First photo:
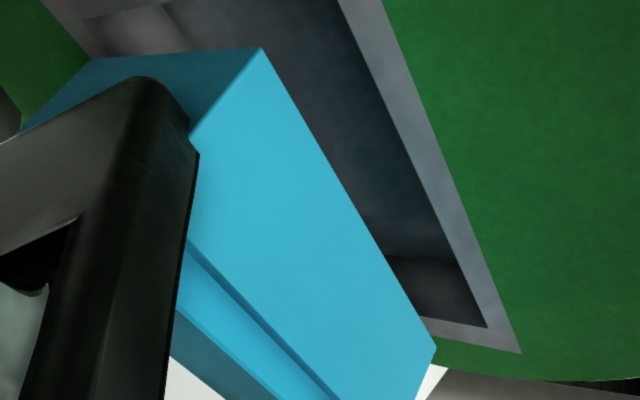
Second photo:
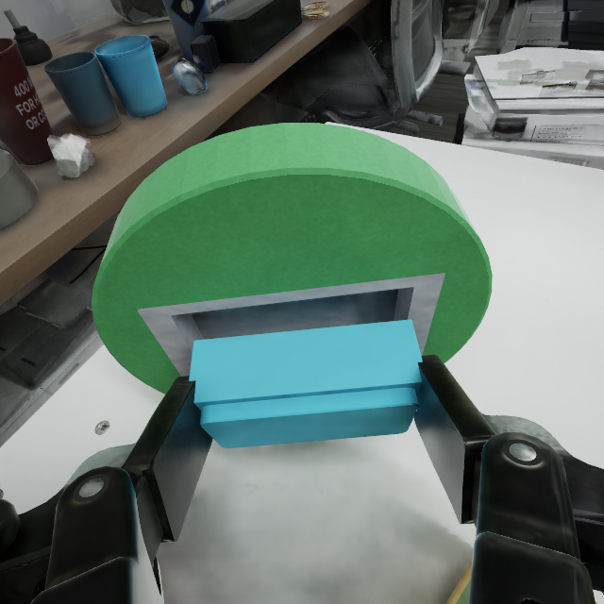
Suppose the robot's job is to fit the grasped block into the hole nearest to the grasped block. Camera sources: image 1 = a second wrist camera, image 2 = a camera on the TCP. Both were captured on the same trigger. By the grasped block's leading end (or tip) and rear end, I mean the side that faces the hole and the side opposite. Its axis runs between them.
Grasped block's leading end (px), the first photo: (286, 221)
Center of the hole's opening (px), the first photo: (315, 197)
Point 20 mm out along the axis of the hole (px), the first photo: (255, 316)
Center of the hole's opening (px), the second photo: (298, 338)
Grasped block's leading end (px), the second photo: (305, 354)
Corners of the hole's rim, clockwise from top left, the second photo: (170, 315), (414, 286), (400, 356), (206, 378)
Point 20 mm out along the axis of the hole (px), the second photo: (303, 395)
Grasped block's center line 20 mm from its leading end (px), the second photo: (310, 415)
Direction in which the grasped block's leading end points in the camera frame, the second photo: [-0.06, -0.82, 0.57]
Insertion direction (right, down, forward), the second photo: [-0.08, -0.77, 0.64]
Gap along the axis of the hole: 4 mm
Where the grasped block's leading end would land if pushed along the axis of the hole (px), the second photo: (304, 345)
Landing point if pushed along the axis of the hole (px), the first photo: (296, 203)

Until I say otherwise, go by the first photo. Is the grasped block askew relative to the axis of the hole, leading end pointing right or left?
Right

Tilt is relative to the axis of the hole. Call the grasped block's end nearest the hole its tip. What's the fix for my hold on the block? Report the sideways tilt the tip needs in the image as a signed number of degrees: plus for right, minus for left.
-4.5°

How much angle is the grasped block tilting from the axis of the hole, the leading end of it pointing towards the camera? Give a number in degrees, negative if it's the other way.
2.0

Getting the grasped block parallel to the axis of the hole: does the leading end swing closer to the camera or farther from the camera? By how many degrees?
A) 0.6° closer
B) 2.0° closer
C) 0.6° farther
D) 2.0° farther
D

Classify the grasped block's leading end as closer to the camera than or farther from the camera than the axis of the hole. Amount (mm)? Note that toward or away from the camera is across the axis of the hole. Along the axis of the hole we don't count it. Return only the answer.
Farther, 4 mm

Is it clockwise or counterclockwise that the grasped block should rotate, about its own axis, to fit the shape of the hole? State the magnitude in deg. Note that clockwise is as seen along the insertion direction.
Clockwise, 0.5°

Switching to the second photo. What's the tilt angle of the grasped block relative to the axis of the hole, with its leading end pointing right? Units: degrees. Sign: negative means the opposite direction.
1.4

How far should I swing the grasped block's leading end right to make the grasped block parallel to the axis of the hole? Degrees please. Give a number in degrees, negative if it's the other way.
-1.4

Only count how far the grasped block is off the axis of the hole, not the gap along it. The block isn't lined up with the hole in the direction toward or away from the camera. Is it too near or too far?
Too far
